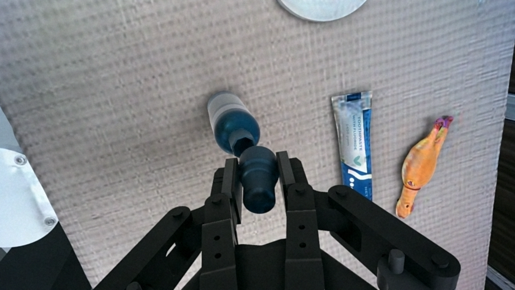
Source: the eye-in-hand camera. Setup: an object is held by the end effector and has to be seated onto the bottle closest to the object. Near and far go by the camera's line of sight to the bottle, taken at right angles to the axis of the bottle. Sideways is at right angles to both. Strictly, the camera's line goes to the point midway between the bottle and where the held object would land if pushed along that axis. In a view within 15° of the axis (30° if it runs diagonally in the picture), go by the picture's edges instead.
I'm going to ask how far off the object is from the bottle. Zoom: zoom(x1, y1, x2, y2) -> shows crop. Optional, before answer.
zoom(200, 80, 330, 210)
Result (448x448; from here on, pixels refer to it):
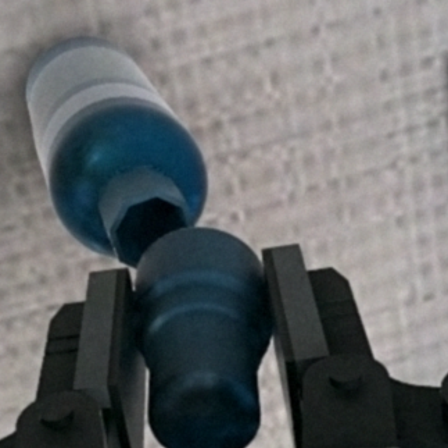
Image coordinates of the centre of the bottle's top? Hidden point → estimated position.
(153, 232)
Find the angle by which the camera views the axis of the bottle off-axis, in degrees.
23
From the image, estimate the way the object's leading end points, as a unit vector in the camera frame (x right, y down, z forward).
[-0.04, -0.46, 0.89]
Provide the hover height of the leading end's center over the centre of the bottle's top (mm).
29.1
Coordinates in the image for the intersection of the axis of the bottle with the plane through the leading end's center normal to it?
(179, 286)
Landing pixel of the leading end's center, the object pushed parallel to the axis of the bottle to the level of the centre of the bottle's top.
(171, 228)
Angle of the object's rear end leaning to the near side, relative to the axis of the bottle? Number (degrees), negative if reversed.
-3
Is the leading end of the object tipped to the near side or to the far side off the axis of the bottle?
Near side
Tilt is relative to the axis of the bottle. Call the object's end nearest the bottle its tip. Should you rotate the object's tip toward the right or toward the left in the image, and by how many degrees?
Toward the left, 12°
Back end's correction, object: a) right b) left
a
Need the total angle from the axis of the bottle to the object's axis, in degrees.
12
